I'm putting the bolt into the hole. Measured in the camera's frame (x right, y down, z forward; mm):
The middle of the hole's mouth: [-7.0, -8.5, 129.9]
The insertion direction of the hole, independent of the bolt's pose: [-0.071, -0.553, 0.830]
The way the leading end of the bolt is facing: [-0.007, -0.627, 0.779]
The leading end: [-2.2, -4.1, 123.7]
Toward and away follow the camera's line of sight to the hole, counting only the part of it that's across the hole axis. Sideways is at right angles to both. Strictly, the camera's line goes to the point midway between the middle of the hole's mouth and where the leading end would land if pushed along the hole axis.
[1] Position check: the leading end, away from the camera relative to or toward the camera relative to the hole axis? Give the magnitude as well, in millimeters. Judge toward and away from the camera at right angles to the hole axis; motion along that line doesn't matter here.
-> Away, 0.4 mm
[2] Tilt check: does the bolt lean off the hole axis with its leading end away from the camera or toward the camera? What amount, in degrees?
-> Toward, 5°
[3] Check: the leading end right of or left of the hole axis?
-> Right
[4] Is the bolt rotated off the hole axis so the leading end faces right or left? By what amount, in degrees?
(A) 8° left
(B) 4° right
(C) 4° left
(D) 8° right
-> B
